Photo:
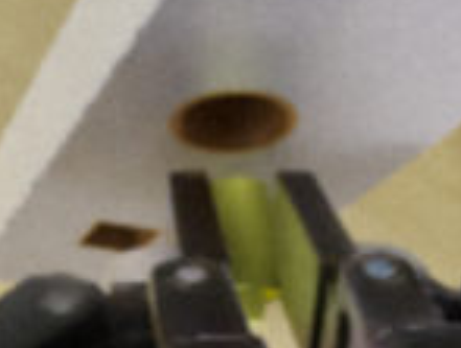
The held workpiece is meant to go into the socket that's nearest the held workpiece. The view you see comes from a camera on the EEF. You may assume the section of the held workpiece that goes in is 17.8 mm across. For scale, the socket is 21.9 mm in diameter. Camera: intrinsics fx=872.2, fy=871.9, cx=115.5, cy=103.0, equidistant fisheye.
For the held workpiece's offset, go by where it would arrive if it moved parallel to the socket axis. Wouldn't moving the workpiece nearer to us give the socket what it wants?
Yes
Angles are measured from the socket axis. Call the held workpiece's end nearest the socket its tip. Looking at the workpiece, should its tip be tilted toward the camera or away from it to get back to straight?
away
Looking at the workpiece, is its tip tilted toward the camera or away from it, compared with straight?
toward
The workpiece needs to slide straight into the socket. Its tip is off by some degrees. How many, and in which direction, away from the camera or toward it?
4.6 degrees, toward the camera.
